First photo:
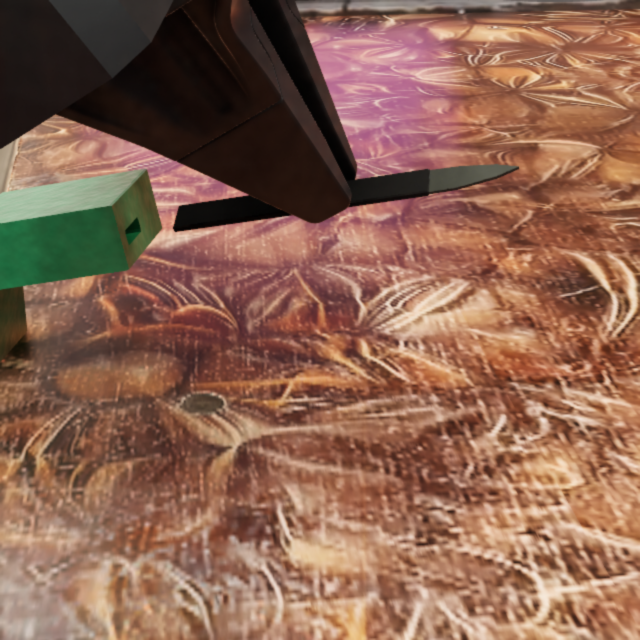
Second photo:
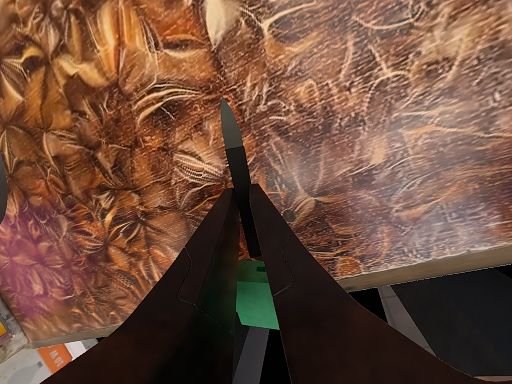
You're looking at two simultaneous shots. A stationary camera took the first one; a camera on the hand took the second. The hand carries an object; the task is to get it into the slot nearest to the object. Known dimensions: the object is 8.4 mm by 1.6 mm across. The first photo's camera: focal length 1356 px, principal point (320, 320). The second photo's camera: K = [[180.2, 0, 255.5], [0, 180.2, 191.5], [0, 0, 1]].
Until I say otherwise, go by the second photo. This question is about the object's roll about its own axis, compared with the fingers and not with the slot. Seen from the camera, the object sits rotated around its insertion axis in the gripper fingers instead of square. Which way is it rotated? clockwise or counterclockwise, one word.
counterclockwise

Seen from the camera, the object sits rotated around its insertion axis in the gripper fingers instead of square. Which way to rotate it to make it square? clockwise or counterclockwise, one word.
clockwise

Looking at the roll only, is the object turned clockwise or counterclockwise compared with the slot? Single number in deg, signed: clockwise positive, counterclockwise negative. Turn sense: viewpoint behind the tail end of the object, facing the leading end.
-21.0

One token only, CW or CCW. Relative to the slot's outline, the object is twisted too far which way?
CCW

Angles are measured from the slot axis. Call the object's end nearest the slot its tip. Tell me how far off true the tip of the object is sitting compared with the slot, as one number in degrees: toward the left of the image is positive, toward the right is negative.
1.7°

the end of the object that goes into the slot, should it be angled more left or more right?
right
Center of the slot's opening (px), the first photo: (133, 231)
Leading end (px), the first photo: (176, 218)
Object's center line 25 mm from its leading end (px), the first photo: (279, 204)
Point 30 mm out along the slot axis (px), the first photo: (256, 211)
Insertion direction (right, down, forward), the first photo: [-0.97, 0.13, 0.22]
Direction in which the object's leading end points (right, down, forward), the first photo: [-0.96, 0.12, 0.25]
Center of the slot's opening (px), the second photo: (265, 269)
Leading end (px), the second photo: (257, 256)
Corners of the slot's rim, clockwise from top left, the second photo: (257, 266), (274, 267), (273, 272), (255, 271)
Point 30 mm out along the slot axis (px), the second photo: (254, 225)
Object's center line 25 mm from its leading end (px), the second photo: (249, 217)
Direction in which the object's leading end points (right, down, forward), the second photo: [0.16, 0.91, 0.38]
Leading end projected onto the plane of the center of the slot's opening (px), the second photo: (260, 269)
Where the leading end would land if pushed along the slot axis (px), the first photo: (135, 225)

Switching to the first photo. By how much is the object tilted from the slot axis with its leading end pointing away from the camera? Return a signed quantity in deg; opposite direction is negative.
1.6

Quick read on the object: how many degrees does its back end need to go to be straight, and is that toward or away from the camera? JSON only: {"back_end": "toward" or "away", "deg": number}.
{"back_end": "away", "deg": 1.6}
